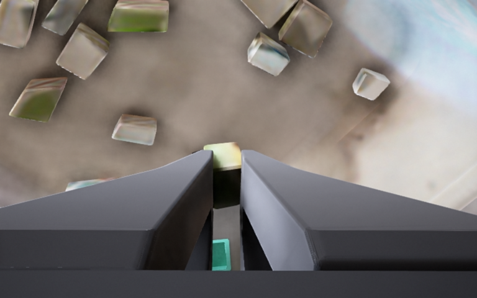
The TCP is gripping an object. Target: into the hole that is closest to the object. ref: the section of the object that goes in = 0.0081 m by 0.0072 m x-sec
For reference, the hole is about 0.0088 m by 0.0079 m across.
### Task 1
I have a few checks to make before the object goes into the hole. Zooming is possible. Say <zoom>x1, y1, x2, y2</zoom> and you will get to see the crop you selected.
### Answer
<zoom>120, 68, 350, 298</zoom>
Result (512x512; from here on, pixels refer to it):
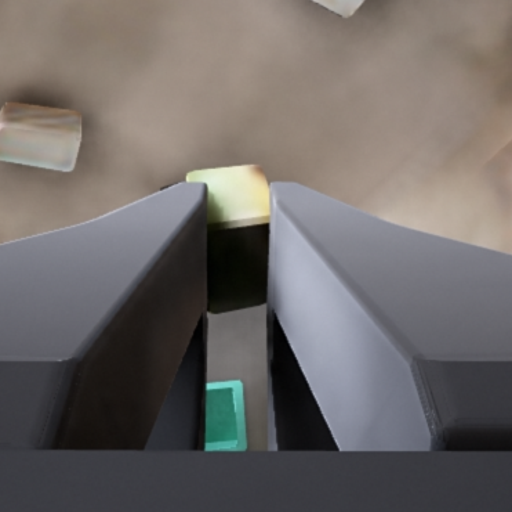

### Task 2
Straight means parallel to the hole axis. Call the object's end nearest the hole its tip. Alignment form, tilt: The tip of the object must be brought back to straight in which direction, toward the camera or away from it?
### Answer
The tip must be brought back 11° toward the camera.

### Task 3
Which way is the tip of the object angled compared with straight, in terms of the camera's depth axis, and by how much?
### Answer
Away from the camera, 11°

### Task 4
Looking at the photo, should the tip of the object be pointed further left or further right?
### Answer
It should be pointed further right.

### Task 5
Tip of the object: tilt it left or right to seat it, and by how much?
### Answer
Right by 5°

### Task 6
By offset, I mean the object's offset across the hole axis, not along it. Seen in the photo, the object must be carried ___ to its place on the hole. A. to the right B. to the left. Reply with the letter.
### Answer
B

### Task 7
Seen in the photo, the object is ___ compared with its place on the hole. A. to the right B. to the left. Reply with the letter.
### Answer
A

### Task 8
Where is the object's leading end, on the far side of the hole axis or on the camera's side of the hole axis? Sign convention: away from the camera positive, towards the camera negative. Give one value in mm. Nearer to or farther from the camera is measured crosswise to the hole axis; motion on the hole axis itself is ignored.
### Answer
+5.5

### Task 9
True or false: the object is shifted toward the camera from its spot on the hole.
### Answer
False

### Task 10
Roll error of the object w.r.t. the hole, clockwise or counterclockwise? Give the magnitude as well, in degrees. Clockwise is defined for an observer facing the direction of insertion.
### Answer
Counterclockwise, 9°

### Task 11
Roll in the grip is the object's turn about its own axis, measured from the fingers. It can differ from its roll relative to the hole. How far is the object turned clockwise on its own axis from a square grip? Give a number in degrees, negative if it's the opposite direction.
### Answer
-12

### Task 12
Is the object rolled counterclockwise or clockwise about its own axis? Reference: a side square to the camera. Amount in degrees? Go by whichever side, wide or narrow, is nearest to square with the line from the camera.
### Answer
Counterclockwise, 12°
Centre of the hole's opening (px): (197, 420)
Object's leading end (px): (230, 282)
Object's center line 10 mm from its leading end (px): (230, 212)
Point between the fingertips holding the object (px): (238, 244)
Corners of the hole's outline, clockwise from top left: (158, 394), (234, 385), (238, 447), (158, 456)
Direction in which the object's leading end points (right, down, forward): [-0.02, 0.71, 0.70]
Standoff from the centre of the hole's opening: 12.5 mm
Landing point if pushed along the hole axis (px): (242, 375)
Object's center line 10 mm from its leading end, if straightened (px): (219, 200)
